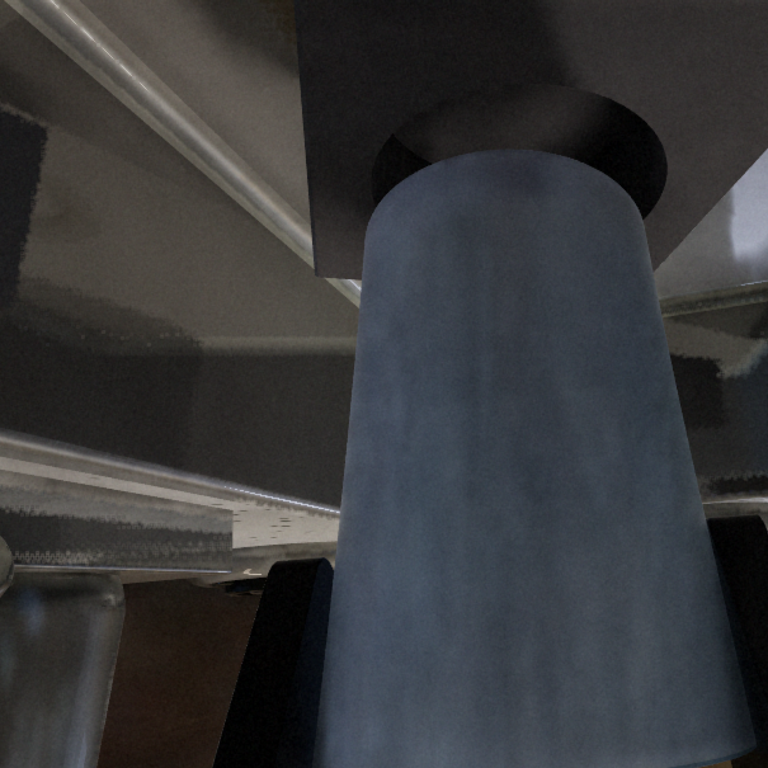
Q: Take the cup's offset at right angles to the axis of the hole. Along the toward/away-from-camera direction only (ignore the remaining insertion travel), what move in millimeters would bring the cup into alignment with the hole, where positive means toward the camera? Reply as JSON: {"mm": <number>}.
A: {"mm": -2.9}

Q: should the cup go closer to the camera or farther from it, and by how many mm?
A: farther from the camera, 2.9 mm

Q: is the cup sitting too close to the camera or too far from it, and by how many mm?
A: too close to the camera, 2.9 mm

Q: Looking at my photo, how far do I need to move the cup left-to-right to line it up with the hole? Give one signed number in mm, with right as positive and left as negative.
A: +2.6 mm

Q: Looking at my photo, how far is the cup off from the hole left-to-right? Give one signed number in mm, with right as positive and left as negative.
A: -2.6 mm

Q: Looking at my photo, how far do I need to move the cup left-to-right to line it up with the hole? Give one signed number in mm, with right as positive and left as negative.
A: +2.6 mm

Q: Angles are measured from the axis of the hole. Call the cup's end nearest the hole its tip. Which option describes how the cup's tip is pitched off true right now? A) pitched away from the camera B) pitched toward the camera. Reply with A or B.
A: A

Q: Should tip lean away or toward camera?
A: toward

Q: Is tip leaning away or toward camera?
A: away
